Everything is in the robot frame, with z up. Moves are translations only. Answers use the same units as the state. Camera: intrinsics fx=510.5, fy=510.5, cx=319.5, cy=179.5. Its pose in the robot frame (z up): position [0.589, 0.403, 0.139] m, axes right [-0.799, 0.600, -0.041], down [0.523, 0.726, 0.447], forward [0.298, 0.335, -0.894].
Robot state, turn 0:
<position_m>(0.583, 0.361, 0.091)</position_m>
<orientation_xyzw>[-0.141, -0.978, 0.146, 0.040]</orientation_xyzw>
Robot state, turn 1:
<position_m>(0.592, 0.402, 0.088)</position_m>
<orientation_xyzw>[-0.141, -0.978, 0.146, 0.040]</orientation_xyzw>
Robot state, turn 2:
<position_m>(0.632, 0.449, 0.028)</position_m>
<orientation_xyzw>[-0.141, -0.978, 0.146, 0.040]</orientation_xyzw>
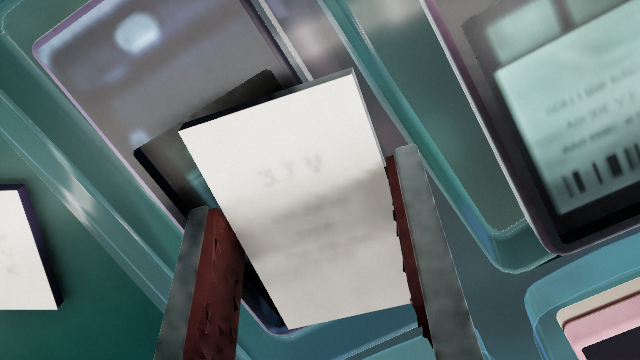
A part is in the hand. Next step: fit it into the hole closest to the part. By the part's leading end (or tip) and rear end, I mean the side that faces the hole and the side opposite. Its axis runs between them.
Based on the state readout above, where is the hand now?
(0.632, 0.449, 0.028)

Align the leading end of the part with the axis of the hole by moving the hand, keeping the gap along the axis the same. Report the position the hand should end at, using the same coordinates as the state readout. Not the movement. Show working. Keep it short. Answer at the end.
Now at (0.632, 0.449, 0.028)
Move by (0.012, -0.003, 0.000)
x: 0.632 + 0.012 = 0.644
y: 0.449 - 0.003 = 0.446
z: 0.028 + 0.000 = 0.028
Answer: (0.644, 0.446, 0.028)
